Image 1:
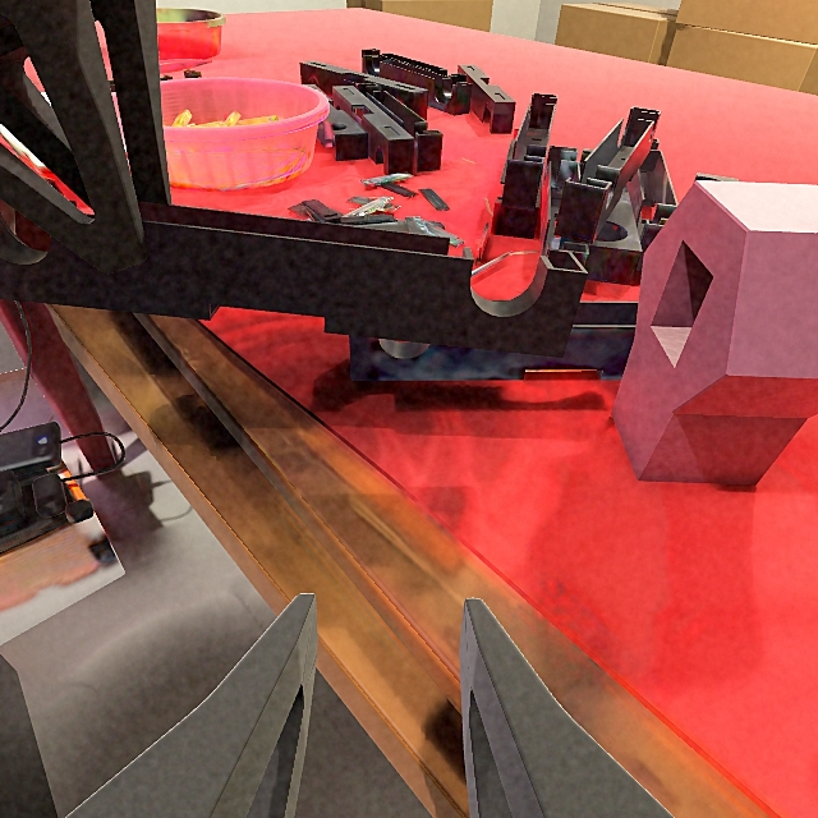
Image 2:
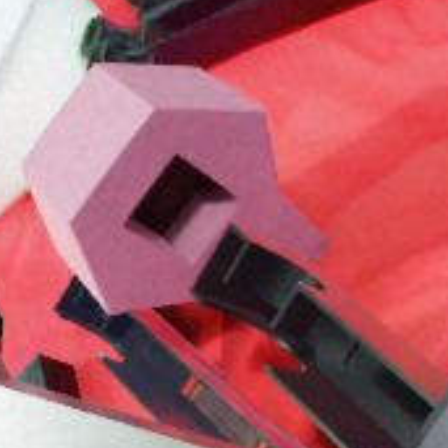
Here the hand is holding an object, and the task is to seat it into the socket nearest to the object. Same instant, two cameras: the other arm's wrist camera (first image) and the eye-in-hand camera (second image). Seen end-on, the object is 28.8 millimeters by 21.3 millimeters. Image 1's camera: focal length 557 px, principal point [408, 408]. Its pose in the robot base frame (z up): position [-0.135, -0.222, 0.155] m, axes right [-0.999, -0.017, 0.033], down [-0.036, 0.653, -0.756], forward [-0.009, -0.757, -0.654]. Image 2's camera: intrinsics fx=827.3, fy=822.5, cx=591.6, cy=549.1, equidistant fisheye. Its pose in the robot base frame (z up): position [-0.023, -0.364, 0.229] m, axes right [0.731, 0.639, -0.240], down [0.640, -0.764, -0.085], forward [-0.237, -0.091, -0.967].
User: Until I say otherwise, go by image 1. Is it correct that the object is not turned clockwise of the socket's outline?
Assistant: Yes

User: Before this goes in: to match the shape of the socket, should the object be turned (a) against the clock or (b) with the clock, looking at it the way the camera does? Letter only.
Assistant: b

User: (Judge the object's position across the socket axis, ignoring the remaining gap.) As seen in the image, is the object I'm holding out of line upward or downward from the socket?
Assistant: downward

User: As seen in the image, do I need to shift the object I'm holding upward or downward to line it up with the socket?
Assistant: upward

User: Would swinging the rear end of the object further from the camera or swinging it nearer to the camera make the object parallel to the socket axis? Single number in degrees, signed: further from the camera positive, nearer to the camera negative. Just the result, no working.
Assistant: 2.5

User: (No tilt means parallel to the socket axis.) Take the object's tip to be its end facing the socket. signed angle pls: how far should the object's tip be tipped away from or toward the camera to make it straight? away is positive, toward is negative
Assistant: -2.5°

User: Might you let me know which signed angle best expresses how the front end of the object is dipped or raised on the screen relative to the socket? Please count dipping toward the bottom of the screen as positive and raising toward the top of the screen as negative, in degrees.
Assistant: +4.1°

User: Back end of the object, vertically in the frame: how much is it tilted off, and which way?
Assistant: 4.1°, up
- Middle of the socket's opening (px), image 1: [678, 304]
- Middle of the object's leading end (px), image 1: [567, 304]
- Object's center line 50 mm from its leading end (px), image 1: [416, 287]
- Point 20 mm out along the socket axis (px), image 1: [617, 301]
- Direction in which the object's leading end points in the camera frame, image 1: [0.99, 0.10, 0.07]
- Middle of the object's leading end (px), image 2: [246, 272]
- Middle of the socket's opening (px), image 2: [184, 212]
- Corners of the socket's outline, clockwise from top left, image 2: [176, 153], [242, 200], [192, 266], [121, 226]
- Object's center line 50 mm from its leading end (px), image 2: [346, 364]
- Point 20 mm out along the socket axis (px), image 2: [216, 241]
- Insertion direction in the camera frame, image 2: [-0.73, -0.64, 0.24]
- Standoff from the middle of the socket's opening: 35.8 mm
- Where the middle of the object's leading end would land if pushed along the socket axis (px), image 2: [186, 218]
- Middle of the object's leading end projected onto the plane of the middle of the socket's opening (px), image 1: [675, 308]
